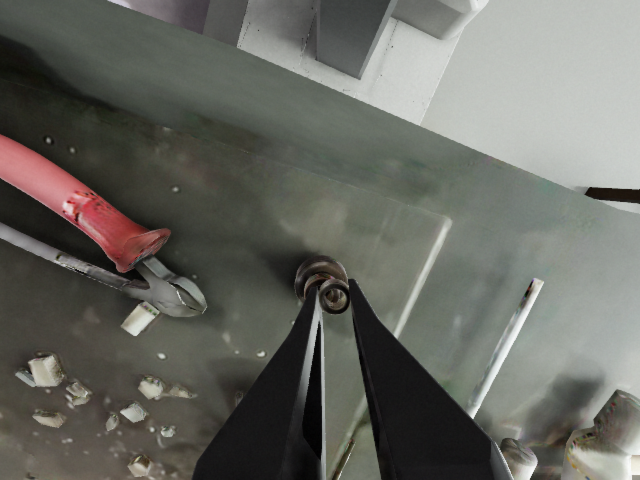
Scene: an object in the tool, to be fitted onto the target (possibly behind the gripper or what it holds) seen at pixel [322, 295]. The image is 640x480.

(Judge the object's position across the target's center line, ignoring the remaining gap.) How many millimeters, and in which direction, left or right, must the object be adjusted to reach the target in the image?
6.5 mm, left
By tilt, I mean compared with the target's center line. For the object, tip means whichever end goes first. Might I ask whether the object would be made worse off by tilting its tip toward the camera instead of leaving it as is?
No
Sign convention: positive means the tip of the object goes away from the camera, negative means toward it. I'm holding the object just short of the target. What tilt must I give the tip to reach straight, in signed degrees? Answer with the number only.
-9
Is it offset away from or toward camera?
Toward
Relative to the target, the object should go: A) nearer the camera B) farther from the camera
B
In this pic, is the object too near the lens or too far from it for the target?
Too near
